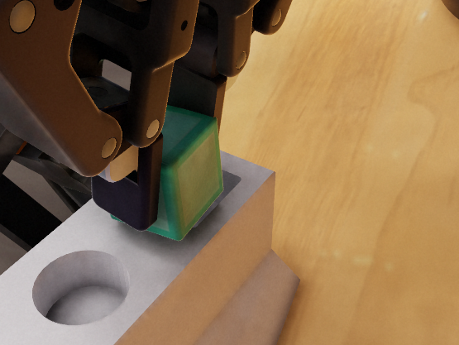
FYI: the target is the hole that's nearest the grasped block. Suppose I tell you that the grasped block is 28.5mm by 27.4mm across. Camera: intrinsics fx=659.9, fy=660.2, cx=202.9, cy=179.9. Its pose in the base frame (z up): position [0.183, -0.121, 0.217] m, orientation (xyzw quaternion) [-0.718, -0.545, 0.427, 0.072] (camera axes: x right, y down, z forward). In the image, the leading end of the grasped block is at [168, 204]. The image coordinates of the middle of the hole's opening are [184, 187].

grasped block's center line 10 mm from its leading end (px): [164, 180]
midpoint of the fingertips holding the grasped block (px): [153, 184]
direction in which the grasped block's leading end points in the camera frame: [0.09, 0.79, 0.60]
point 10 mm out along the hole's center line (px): [183, 164]
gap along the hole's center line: 3 mm
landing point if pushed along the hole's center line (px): [168, 212]
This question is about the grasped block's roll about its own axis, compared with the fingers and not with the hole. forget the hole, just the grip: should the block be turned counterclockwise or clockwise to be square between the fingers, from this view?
clockwise
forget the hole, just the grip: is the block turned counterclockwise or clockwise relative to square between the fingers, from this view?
counterclockwise
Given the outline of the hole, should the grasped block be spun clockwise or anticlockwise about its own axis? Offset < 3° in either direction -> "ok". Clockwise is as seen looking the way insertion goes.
clockwise
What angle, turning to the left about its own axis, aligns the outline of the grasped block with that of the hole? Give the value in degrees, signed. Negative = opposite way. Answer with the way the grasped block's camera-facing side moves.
4
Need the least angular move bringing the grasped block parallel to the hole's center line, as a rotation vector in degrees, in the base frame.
[-4, 3, -2]
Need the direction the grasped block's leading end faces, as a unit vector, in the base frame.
[0.16, -0.46, -0.88]
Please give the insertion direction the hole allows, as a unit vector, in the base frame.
[0.10, -0.51, -0.85]
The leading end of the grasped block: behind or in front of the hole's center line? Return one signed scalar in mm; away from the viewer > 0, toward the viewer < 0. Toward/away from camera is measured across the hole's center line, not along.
-12
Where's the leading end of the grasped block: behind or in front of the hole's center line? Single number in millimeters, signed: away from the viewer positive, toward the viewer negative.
-12
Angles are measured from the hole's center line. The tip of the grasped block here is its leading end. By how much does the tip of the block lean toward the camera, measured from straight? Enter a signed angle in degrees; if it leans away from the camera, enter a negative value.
3°
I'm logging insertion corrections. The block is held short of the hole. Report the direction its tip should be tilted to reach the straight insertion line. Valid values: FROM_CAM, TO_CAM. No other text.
FROM_CAM
